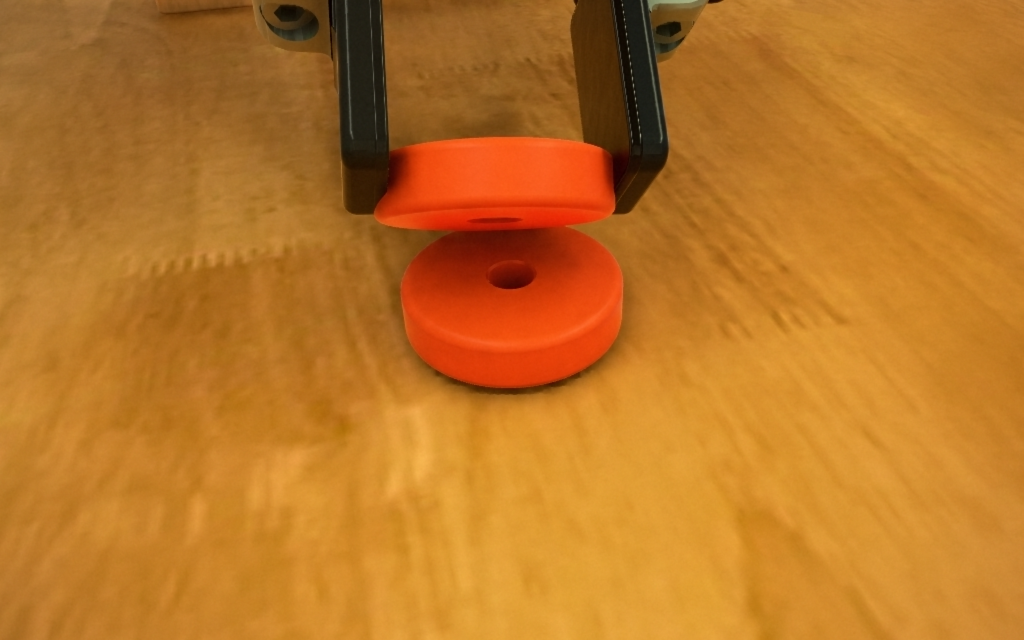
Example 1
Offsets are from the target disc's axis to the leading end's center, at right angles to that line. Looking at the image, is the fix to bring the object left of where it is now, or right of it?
The fix is to bring it right.
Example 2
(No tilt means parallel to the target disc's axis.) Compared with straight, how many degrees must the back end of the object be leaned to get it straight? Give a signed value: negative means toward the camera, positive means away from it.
-37°
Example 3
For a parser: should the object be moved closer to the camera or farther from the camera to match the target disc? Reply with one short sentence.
It should be moved farther from the camera.
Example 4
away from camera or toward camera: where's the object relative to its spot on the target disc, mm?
toward camera, 3.0 mm
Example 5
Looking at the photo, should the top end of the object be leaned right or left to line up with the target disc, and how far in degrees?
Left, 2°
